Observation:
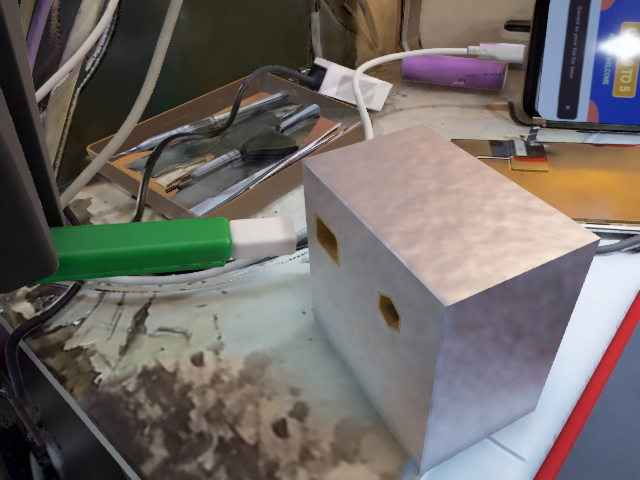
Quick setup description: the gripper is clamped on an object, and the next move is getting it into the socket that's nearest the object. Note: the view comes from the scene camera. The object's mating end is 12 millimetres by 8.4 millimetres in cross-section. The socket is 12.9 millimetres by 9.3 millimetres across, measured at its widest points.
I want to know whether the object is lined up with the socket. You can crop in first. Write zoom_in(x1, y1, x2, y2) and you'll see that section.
zoom_in(110, 100, 350, 340)
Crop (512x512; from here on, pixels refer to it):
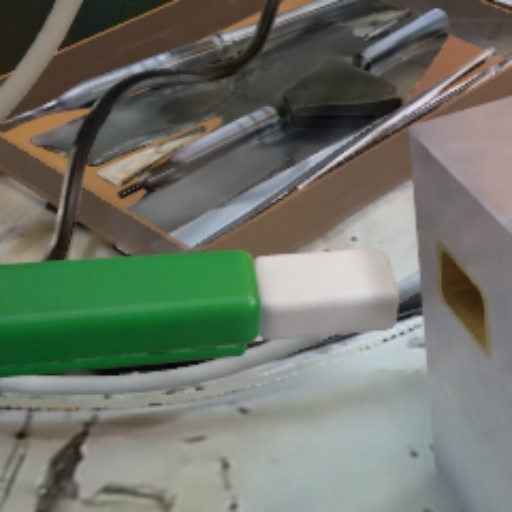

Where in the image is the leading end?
(392, 288)

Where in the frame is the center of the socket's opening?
(462, 297)

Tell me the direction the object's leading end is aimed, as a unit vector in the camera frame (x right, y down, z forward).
[0.97, -0.08, 0.25]

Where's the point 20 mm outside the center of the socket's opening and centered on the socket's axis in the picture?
(323, 346)

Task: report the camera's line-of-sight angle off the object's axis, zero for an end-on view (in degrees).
79 degrees

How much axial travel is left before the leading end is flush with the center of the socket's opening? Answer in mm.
10 mm

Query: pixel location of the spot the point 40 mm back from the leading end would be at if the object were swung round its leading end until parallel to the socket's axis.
(78, 396)

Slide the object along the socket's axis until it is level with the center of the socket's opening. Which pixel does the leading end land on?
(460, 264)

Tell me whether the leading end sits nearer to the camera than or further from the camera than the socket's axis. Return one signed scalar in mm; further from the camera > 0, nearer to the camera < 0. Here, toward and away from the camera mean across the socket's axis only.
-3

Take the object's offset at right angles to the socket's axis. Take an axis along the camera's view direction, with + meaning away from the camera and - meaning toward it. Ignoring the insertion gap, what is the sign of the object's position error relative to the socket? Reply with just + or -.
-

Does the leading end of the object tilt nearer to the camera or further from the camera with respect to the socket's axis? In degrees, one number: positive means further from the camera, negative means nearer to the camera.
-5

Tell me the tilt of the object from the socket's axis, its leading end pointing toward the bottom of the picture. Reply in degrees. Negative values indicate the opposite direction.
14

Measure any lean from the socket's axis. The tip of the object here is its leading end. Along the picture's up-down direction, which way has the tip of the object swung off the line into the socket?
Downward

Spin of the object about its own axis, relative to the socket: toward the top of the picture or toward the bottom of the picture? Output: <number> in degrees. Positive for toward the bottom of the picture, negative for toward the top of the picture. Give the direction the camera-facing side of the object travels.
7

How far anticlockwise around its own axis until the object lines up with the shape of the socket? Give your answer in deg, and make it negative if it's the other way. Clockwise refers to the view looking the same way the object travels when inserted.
7

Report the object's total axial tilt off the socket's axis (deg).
15 degrees
